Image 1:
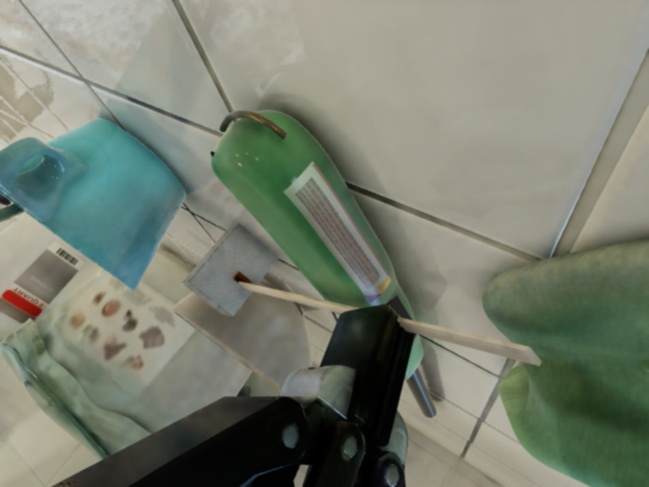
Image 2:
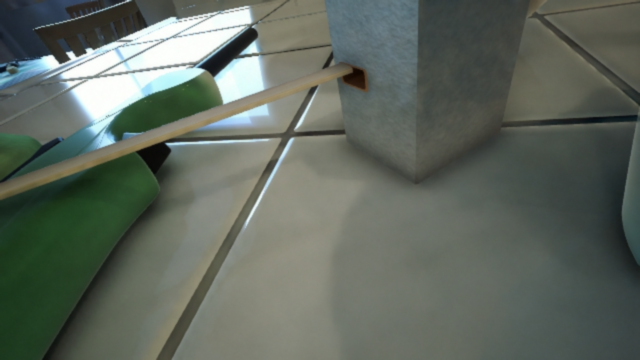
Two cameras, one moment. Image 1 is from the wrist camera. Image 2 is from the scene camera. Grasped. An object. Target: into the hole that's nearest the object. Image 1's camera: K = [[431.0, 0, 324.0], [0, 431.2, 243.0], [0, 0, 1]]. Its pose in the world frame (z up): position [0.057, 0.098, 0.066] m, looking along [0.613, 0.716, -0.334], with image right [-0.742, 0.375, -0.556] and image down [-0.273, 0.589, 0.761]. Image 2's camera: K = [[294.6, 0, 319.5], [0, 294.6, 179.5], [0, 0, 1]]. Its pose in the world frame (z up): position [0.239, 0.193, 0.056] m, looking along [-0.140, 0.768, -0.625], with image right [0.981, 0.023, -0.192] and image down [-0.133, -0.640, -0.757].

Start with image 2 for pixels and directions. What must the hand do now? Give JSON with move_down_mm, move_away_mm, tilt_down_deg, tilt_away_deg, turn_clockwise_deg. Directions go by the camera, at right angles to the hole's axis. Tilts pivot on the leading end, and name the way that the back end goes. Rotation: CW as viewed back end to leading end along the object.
{"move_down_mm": 2.9, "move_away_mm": -0.4, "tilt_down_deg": 4, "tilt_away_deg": -9, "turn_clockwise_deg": 0}
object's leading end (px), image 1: [242, 285]
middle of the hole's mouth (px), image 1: [242, 280]
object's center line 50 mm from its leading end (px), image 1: [280, 294]
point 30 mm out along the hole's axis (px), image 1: [256, 279]
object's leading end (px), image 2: [347, 67]
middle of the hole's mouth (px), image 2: [353, 76]
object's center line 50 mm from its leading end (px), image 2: [161, 133]
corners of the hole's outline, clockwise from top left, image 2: [341, 63], [364, 70], [366, 90], [343, 81]
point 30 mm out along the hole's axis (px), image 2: [254, 121]
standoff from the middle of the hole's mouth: 0.5 mm
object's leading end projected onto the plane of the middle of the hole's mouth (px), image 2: [348, 66]
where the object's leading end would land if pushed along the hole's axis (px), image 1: [242, 285]
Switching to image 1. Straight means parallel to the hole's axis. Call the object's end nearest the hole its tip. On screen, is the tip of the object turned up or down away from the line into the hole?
up
